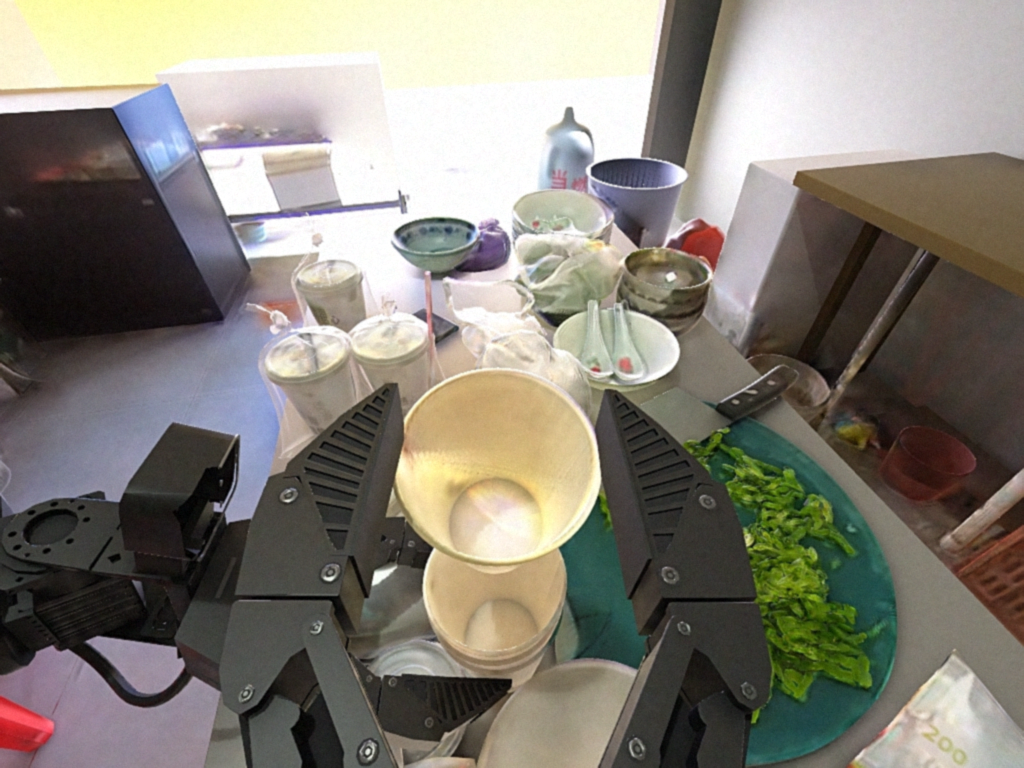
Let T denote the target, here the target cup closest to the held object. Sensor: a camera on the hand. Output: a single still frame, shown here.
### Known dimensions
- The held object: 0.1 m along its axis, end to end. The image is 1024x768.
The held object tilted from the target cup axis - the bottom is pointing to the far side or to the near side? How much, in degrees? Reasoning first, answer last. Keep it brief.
If it were straight, the held object would be seen about 31° from end-on
It's seen about 15° from end-on
Its rear end leans 31 - 15 = 16° to the near side, so its bottom points to the far side
=> 16° to the far side
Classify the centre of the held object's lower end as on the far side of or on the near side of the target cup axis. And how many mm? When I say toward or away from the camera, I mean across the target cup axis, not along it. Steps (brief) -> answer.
Bottom at (495, 524), target cup at (494, 575)
Gap along the axis ≈ 16.8 mm
Pushed straight in, it lands at (496, 539)
Its miss has a component of 35.1 px to the far side
Scale that way ≈ 1.66 px/mm
Offset = 35.1 / 1.66 = 21.1 mm
=> 21.1 mm to the far side
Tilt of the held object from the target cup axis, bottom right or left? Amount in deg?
1° left
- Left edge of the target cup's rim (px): (425, 583)
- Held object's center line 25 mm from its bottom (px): (495, 511)
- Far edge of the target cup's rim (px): (489, 515)
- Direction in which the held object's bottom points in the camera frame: [-0.04, 0.53, 0.85]
